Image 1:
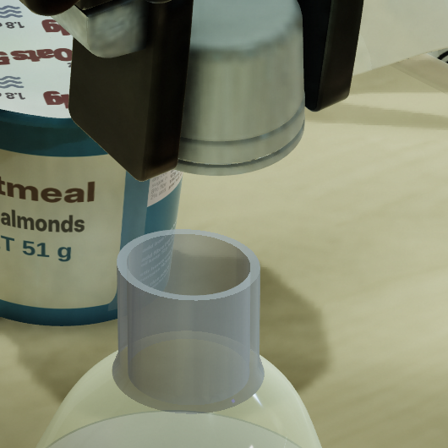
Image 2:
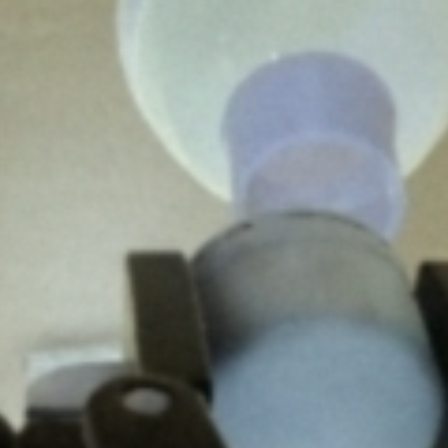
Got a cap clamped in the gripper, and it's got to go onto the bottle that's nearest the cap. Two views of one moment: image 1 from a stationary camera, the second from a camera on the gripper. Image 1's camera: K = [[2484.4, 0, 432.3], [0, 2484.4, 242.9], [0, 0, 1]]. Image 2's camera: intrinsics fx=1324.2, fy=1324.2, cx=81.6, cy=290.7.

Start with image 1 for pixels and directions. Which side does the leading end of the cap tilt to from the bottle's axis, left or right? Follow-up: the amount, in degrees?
1° right
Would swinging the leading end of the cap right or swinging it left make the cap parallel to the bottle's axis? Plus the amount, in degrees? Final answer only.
1° left
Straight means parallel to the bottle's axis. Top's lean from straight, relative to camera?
7° toward the camera.
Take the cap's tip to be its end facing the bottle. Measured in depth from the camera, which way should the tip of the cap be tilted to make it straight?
Toward the camera
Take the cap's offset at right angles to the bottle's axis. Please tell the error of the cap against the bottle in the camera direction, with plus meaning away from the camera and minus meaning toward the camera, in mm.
+4.2 mm
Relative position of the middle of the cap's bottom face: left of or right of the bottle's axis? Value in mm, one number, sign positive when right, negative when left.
3.3
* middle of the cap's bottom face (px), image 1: (214, 124)
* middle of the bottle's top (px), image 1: (188, 263)
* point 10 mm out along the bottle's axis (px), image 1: (190, 213)
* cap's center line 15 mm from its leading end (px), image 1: (216, 49)
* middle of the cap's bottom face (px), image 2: (288, 311)
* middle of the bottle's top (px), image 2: (318, 206)
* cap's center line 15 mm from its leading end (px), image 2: (304, 375)
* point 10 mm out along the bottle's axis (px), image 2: (322, 243)
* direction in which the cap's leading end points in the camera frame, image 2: [0.00, -0.50, 0.87]
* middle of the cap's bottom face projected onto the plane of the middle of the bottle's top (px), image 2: (281, 210)
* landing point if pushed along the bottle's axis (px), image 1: (208, 252)
